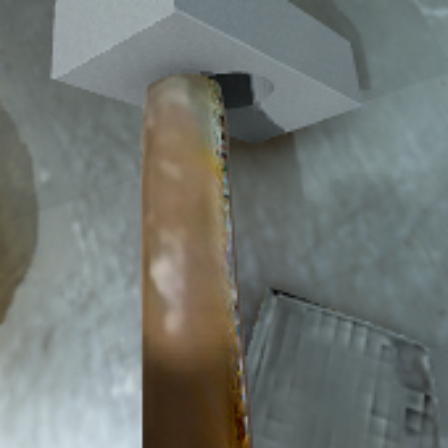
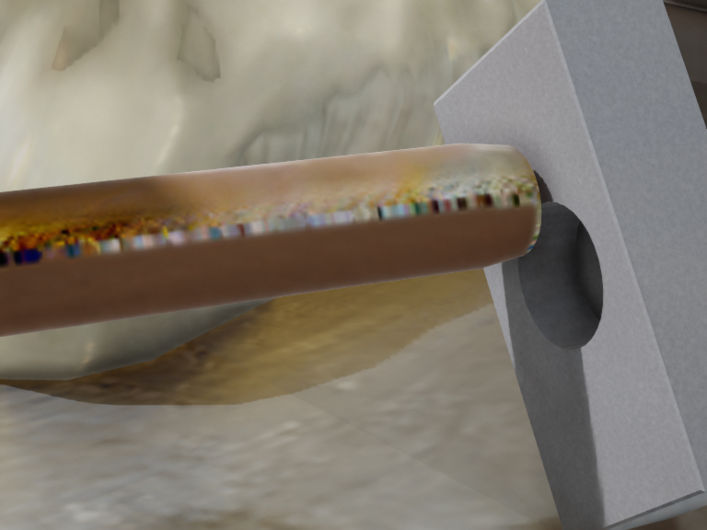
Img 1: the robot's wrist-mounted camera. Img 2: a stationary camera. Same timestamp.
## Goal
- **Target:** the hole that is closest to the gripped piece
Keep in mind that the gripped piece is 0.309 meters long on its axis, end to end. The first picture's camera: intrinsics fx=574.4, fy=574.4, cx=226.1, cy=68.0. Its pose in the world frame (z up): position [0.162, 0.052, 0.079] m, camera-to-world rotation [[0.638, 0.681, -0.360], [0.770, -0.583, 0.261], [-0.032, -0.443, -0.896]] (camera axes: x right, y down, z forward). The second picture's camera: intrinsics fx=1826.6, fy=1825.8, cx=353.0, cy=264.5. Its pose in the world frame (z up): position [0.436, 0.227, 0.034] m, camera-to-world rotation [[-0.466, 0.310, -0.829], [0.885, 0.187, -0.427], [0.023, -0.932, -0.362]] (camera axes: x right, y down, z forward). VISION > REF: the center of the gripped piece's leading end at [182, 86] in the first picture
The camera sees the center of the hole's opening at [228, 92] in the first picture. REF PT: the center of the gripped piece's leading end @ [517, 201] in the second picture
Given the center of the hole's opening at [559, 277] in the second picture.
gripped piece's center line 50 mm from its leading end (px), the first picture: [190, 238]
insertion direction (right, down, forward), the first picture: [-0.09, -0.89, 0.44]
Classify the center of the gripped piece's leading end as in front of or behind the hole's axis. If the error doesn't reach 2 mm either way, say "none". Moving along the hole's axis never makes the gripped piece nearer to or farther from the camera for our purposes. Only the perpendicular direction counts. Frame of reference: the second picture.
behind
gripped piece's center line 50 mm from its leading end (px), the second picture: [310, 228]
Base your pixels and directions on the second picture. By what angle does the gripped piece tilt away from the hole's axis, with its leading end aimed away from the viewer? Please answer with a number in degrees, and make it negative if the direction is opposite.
0.2
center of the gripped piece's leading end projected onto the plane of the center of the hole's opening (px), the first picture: [182, 81]
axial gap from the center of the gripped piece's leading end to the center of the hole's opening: 1.5 mm
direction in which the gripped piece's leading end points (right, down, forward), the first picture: [-0.08, -0.88, 0.46]
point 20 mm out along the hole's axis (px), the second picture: [478, 292]
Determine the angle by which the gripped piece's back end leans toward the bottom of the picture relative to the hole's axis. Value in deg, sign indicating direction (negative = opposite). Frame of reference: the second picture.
-1.3
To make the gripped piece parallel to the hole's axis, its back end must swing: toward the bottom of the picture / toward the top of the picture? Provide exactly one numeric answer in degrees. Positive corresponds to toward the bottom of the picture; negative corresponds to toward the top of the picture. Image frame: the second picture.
1.3
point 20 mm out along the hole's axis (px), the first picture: [233, 146]
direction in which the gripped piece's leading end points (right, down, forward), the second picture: [0.89, -0.13, 0.44]
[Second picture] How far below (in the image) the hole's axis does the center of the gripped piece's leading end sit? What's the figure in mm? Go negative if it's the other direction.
-17.5
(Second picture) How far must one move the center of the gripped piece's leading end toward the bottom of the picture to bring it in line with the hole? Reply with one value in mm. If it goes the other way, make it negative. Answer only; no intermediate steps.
17.5
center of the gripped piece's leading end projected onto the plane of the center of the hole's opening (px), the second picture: [523, 200]
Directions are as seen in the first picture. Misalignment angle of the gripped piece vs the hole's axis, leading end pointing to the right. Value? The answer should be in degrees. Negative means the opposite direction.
0.3
